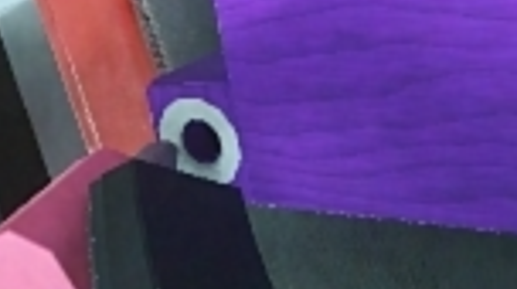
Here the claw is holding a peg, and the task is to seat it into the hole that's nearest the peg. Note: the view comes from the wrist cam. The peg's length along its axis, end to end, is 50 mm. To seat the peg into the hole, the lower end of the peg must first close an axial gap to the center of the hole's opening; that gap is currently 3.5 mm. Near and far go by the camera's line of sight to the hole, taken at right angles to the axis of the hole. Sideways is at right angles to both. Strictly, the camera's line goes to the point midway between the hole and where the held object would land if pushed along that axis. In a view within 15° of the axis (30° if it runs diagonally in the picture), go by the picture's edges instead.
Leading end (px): (169, 149)
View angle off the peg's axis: 38 degrees
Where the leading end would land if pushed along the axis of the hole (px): (179, 143)
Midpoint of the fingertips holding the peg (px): (74, 222)
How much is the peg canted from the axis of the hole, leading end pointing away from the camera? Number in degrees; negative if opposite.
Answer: +5
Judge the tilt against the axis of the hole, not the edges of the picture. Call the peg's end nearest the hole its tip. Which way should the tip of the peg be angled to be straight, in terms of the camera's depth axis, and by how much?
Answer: Toward the camera, 5°
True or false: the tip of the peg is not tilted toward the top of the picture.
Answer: False
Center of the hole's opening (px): (197, 143)
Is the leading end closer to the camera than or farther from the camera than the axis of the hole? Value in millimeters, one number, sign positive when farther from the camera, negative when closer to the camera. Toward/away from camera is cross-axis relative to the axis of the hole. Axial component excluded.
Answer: +4.2
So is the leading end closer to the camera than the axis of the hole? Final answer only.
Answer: No
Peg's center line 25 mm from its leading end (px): (107, 209)
